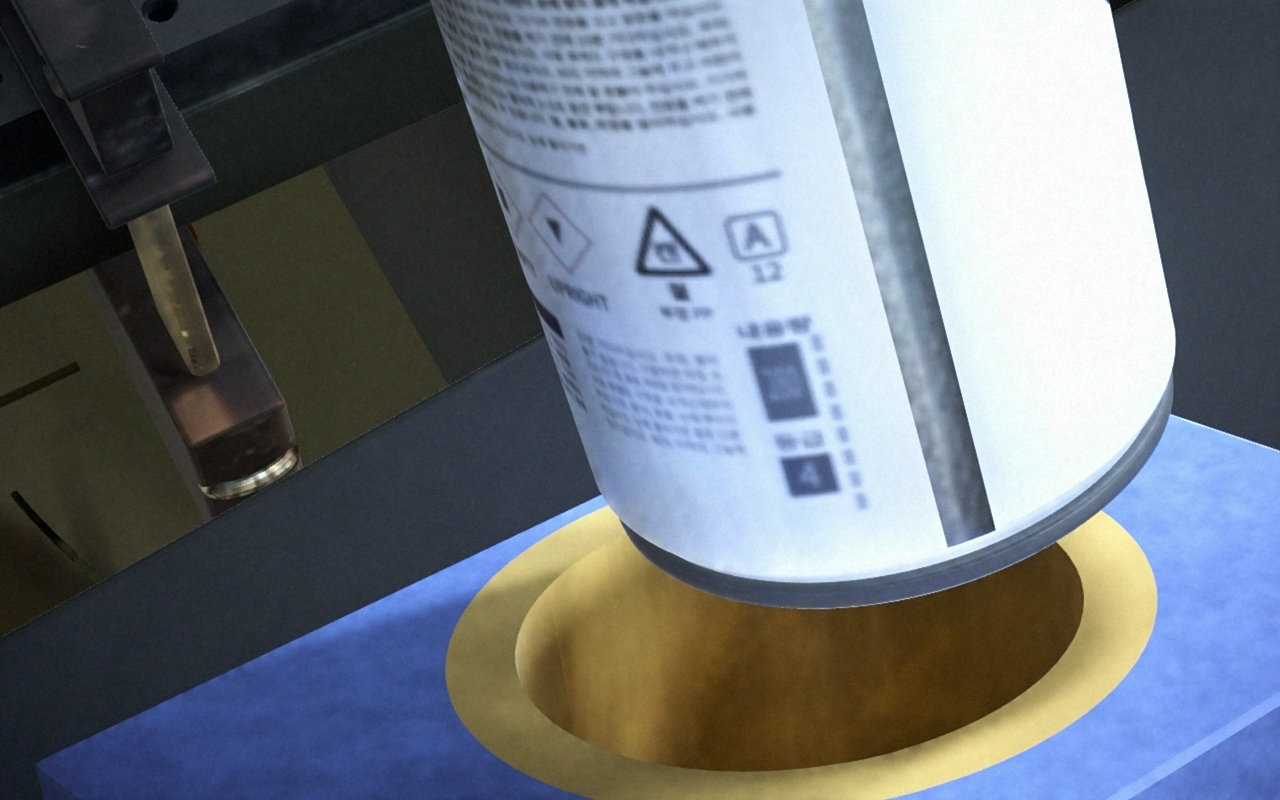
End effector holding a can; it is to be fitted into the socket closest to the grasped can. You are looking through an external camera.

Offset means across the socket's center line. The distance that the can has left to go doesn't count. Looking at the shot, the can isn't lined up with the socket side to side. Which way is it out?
Right

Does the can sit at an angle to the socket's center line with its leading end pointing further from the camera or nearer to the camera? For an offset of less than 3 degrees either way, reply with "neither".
Further

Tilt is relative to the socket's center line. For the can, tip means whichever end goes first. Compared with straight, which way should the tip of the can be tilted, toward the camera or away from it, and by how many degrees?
Toward the camera, 8°

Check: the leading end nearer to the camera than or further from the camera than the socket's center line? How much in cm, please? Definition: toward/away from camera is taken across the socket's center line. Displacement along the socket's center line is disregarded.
Nearer, 0.4 cm

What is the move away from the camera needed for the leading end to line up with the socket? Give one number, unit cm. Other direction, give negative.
0.4
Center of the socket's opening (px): [796, 615]
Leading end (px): [889, 431]
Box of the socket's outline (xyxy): [517, 484, 1083, 770]
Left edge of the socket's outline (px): [515, 648]
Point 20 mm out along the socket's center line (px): [774, 448]
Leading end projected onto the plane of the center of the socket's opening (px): [911, 619]
